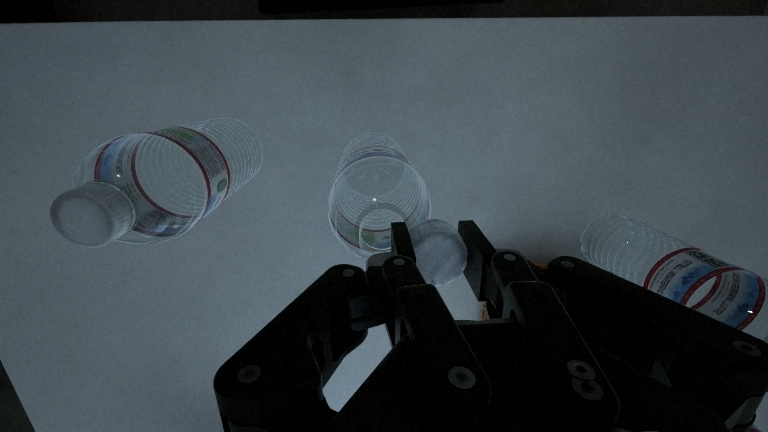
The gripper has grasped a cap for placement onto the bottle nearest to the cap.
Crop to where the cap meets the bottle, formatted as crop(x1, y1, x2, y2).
crop(340, 90, 580, 330)
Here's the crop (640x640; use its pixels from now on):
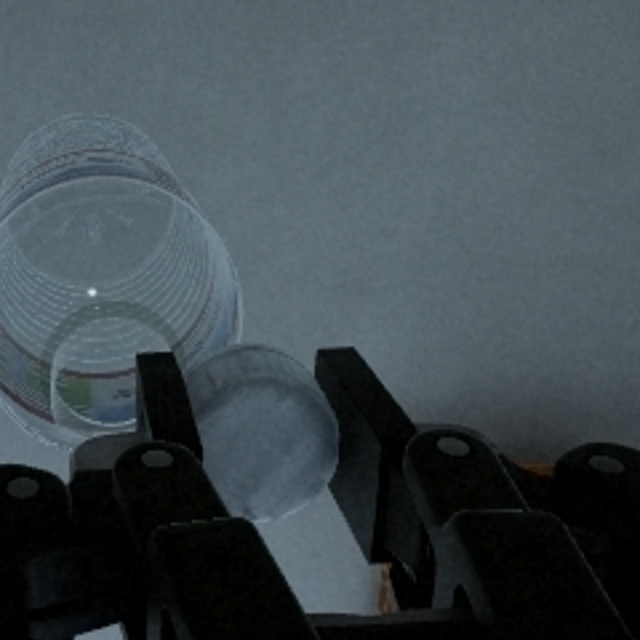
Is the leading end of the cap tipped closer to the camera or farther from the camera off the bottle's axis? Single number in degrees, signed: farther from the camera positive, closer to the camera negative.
-1
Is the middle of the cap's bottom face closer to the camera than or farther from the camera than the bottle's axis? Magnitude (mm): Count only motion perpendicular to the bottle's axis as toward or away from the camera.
7.5 mm farther
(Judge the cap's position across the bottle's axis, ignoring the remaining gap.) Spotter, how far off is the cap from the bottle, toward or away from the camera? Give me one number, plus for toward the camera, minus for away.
-7.5 mm
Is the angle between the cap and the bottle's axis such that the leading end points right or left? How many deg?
0°
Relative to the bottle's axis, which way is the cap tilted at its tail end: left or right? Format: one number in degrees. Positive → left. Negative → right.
0
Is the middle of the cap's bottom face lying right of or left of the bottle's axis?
right
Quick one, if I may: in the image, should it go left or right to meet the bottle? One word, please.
left
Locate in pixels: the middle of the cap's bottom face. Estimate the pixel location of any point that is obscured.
(245, 415)
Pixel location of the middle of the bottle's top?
(113, 374)
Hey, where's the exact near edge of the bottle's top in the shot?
(91, 306)
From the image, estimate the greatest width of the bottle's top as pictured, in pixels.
150
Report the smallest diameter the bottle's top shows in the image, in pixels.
138
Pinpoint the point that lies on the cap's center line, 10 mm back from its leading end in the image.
(255, 441)
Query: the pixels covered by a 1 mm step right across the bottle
5.0
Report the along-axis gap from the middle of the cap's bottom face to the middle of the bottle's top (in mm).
18.4
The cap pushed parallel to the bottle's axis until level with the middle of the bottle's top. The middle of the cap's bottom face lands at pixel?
(228, 377)
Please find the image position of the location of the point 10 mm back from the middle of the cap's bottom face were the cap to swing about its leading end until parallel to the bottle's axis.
(256, 440)
